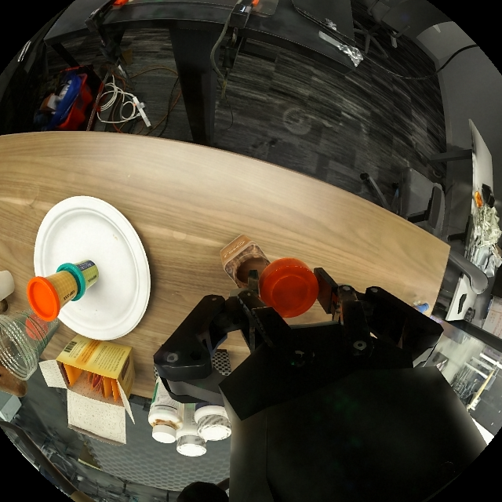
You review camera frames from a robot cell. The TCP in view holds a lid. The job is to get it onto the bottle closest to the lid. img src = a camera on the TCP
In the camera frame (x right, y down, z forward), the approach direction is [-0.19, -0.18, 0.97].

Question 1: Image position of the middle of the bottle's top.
(254, 275)

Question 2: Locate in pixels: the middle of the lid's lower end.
(286, 284)

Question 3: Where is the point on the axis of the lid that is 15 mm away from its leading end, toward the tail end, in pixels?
(290, 292)

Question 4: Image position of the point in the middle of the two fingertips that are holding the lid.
(284, 278)

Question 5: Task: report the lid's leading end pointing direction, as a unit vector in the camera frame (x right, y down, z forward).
[-0.02, -0.27, 0.96]

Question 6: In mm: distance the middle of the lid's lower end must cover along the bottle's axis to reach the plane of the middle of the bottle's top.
Can't tell exactly from this far: roughly 20 to 41 mm. A closer look would help.

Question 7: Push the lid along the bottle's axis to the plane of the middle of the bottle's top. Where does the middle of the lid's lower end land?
(274, 272)

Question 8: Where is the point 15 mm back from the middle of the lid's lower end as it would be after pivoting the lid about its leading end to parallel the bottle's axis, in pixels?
(293, 290)

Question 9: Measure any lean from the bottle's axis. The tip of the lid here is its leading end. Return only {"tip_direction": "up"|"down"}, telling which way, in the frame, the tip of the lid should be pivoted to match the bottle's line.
{"tip_direction": "down"}

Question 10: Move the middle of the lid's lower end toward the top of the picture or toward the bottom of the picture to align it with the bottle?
down

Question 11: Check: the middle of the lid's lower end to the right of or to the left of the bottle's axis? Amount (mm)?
right, 18.7 mm

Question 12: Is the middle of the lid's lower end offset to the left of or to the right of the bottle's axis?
right
